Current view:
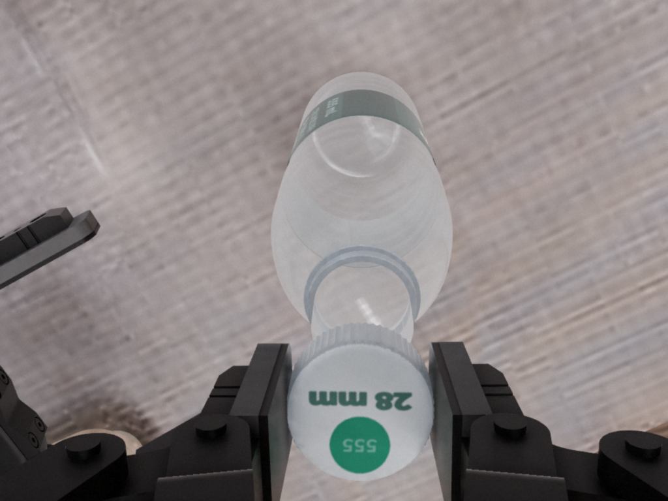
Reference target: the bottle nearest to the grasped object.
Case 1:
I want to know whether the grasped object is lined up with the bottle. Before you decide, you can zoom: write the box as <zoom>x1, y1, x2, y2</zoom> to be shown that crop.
<zoom>190, 190, 480, 480</zoom>
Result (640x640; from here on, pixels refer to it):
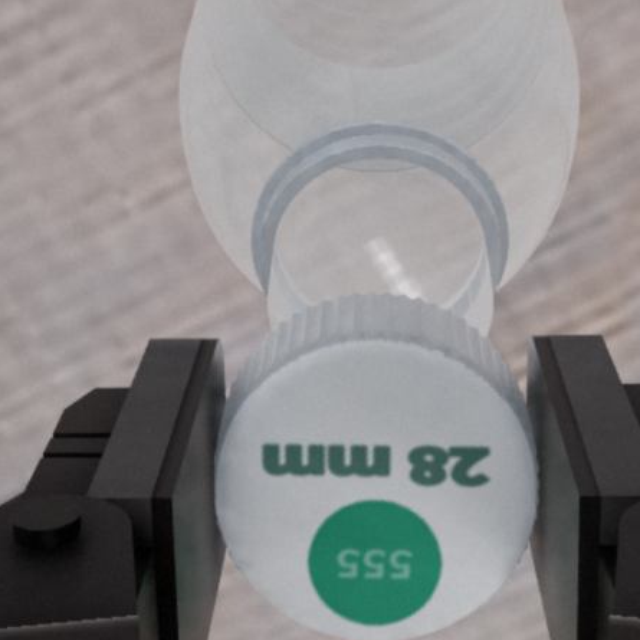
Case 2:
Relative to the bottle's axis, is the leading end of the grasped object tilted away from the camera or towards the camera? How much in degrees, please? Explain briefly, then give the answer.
Leading end at [375, 440]
10 mm back along its center line: [375, 478]
If it were straight, that would be at [375, 497]
The difference has a component of 18.0 px towards the camera
At about 9.11 px/mm, that's 18.0 / 9.11 = 2.0 mm
Its back end leans asin(2.0 / 10) = 12° that way, so its leading end points away from the camera
Answer: 12 degrees away
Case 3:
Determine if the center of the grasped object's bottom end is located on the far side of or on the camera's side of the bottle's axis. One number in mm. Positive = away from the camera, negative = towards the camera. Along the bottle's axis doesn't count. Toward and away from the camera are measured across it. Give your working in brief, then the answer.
Leading end at [375, 440], bottle at [380, 304]
Gap along the axis ≈ 26.6 mm
Pushed straight on, it lands at [374, 317]
Its miss has a component of 12.8 px away from the camera
Scale that way ≈ 7.77 px/mm
Offset = 12.8 / 7.77 = 1.6 mm
Answer: 1.6
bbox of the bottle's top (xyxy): [267, 200, 494, 403]
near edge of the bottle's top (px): [378, 199]
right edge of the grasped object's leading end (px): [530, 439]
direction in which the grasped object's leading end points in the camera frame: [0.03, -0.16, 0.99]
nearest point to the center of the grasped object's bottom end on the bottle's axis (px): [382, 426]
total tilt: 11 degrees
